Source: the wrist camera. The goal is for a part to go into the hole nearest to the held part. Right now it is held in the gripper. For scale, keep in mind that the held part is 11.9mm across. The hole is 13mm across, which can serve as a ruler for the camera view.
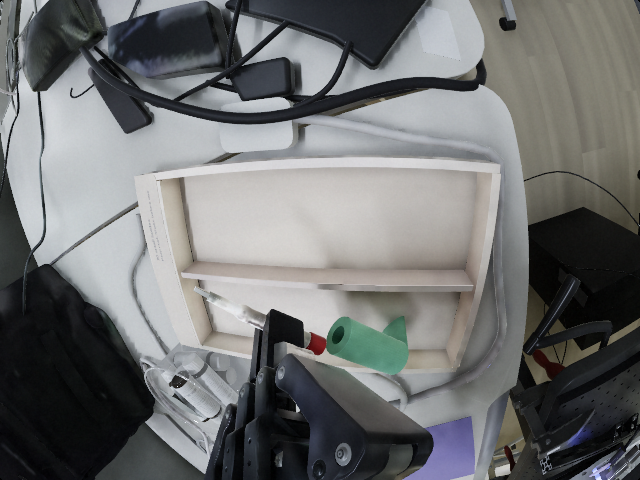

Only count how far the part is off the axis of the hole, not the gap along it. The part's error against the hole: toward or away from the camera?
Toward

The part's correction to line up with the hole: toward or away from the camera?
Away

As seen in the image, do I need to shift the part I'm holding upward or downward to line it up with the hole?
upward

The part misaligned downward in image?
Yes
